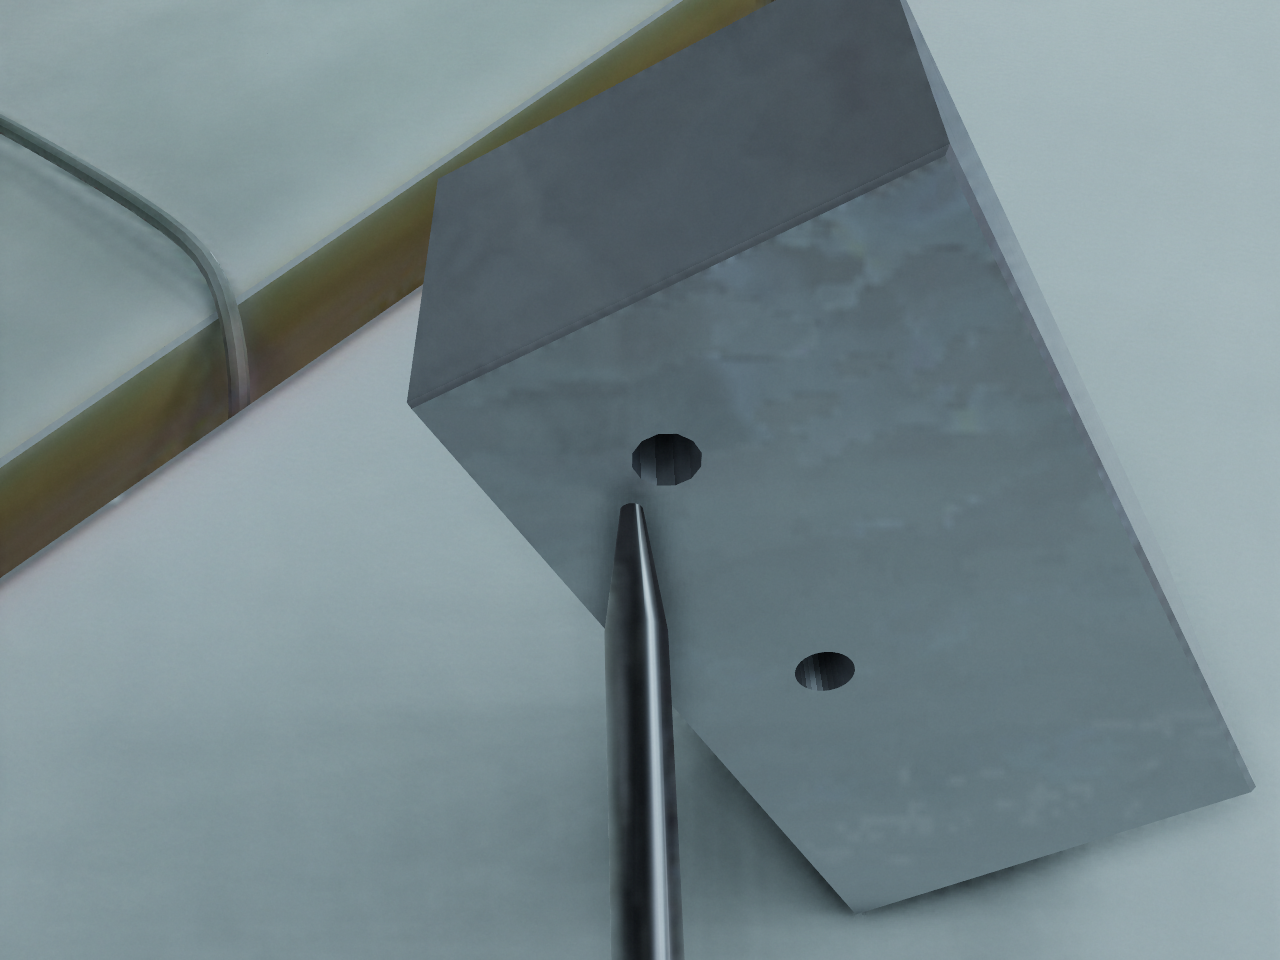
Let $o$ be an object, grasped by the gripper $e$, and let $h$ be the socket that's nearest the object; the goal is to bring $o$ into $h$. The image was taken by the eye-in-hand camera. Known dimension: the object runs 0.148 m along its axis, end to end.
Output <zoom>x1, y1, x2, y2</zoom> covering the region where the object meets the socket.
<zoom>290, 320, 930, 960</zoom>
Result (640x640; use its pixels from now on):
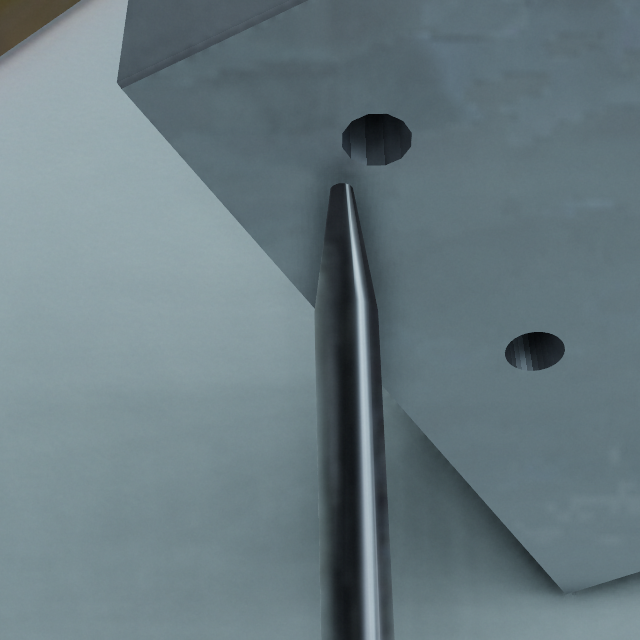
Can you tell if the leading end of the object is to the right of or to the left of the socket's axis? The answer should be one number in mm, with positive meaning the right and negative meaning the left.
-2.9
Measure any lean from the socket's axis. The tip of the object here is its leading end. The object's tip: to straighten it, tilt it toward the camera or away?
Away, by 11°.
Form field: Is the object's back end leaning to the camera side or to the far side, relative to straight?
The back end leans 11° to the far side.
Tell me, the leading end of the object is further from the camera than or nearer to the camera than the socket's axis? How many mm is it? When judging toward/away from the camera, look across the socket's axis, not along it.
further, 3.8 mm
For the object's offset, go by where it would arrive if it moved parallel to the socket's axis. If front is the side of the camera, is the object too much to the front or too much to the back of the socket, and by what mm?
Too much to the back, 3.8 mm.
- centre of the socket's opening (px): (376, 140)
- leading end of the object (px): (341, 189)
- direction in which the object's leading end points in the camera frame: [-0.03, -0.80, 0.59]
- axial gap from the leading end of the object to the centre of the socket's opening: 1.4 mm
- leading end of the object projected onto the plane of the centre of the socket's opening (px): (341, 177)
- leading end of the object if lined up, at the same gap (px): (377, 152)
